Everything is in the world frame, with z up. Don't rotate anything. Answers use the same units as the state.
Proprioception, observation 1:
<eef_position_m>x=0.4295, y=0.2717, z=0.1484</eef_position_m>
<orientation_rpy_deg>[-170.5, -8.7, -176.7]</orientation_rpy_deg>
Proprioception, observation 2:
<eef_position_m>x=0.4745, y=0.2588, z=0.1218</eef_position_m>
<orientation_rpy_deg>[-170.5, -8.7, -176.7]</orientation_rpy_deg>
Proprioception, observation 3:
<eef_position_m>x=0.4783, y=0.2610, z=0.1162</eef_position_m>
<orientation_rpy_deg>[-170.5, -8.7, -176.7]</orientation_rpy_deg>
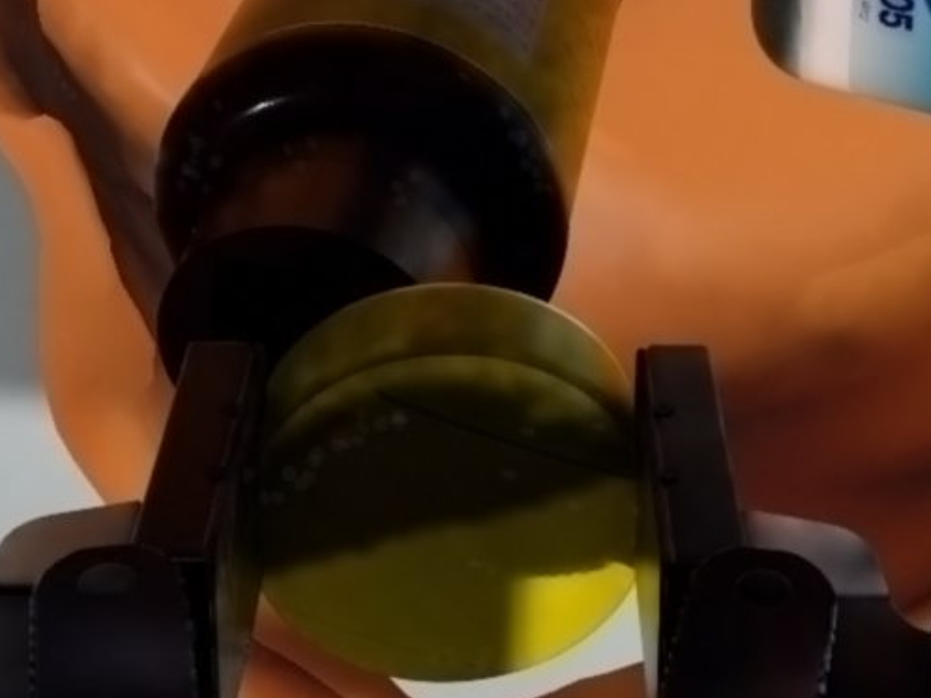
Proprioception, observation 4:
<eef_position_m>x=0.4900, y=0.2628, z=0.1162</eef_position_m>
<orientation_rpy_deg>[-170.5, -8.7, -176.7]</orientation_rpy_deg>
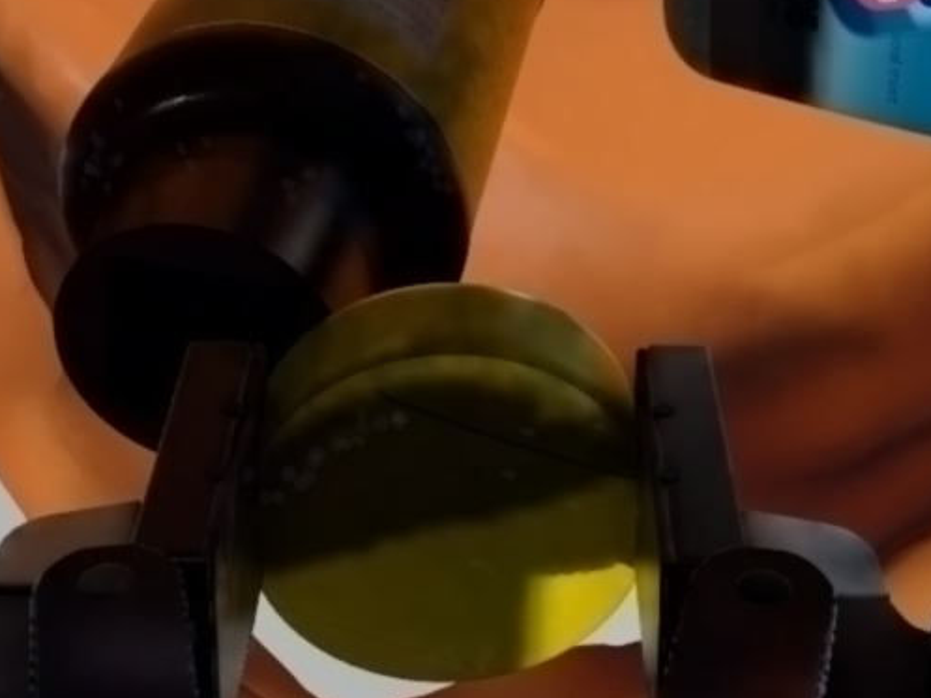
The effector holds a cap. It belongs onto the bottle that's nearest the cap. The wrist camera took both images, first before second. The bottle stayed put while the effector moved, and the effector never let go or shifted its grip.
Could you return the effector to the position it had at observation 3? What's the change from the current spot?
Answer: x=-0.0117, y=-0.0018, z=0.0000

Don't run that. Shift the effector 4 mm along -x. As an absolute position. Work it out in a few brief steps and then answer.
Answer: Now at x=0.4900, y=0.2628, z=0.1162
Move by x=-0.0040, y=0.0000, z=0.0000
x: 0.4900 - 0.0040 = 0.4860
y: 0.2628 + 0.0000 = 0.2628
z: 0.1162 + 0.0000 = 0.1162
Final answer: x=0.4860, y=0.2628, z=0.1162

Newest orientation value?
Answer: [-170.5, -8.7, -176.7]
